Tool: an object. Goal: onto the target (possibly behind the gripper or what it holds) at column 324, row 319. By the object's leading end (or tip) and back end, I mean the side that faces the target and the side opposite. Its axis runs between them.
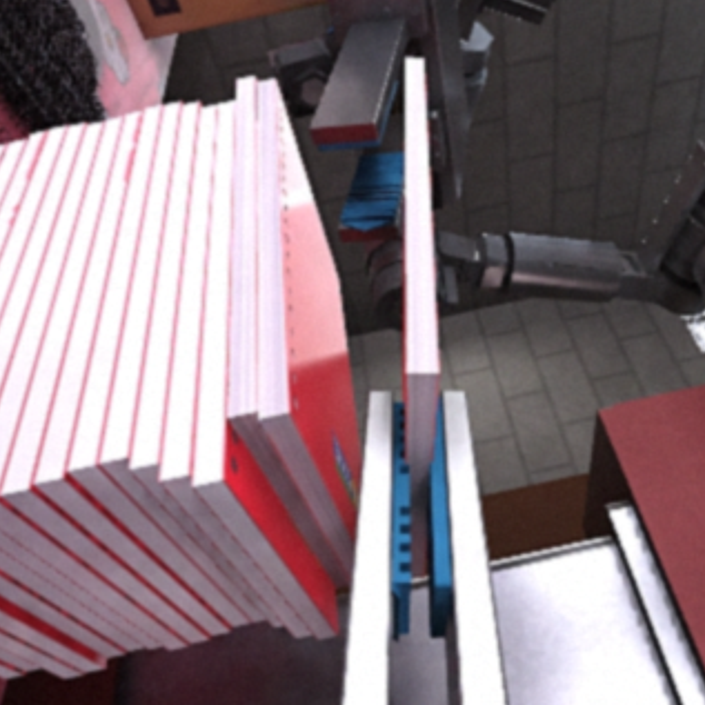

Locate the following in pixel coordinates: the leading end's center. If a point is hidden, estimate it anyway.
x=404, y=300
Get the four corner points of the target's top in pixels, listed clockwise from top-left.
x=275, y=75, x=339, y=278, x=378, y=591, x=289, y=412
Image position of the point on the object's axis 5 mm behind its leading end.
x=421, y=300
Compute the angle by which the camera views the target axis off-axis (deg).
83 degrees
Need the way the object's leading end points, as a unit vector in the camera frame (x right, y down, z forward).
[-1.00, -0.01, -0.05]
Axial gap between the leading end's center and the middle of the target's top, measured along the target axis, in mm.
23.3 mm
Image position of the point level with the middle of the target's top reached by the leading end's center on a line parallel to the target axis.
x=323, y=317
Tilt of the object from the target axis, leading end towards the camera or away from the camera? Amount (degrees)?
Towards, 1 degree
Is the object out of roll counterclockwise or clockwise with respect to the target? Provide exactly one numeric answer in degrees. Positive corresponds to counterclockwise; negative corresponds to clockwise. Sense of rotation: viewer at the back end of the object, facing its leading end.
-1
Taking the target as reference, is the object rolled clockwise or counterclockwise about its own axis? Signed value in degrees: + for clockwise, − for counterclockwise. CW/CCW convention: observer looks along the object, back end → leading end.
1
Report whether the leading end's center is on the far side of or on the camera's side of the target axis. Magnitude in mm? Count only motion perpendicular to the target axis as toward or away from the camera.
Unclear from this view: somewhere between 11.0 mm to the camera's side and 10.0 mm to the far side. I'd look again from closer, or from another side.
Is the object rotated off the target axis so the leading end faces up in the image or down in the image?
Up
